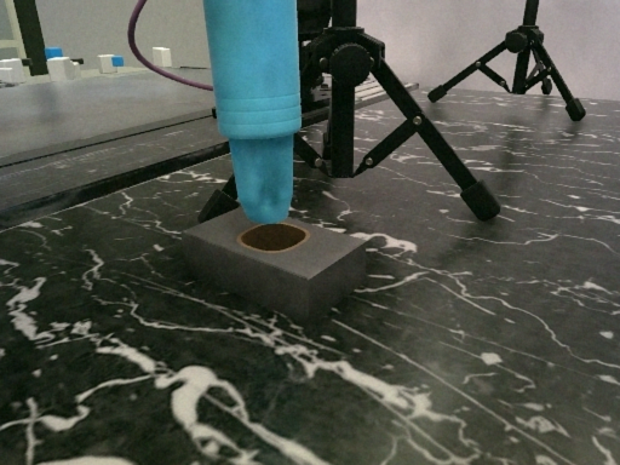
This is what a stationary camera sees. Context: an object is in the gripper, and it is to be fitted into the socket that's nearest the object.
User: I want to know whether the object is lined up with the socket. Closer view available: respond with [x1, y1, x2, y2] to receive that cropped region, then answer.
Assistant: [140, 0, 440, 300]
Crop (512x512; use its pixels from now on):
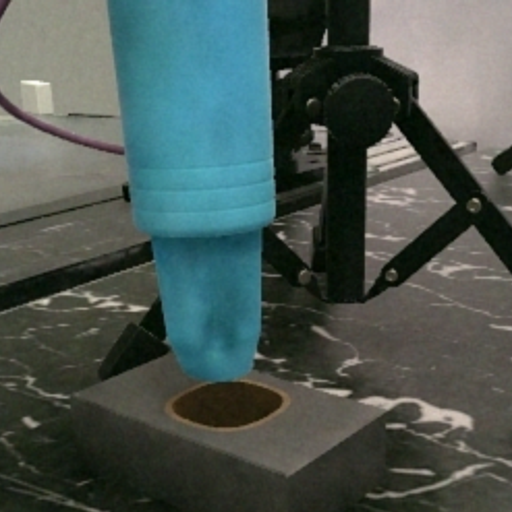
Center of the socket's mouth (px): (228, 403)
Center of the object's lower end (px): (217, 371)
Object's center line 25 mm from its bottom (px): (209, 270)
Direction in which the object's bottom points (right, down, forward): [0.04, 0.93, 0.37]
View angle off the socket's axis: 65°
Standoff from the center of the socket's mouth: 12 mm
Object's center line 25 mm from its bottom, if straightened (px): (212, 271)
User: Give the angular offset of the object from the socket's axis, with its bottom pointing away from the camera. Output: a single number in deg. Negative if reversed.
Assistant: -3
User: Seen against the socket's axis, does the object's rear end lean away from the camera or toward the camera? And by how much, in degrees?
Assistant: Away, 3°
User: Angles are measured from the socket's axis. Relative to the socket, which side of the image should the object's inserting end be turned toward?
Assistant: Left
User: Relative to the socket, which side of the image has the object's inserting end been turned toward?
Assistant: Right
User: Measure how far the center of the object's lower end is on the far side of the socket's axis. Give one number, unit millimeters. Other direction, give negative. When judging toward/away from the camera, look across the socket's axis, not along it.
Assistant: -7
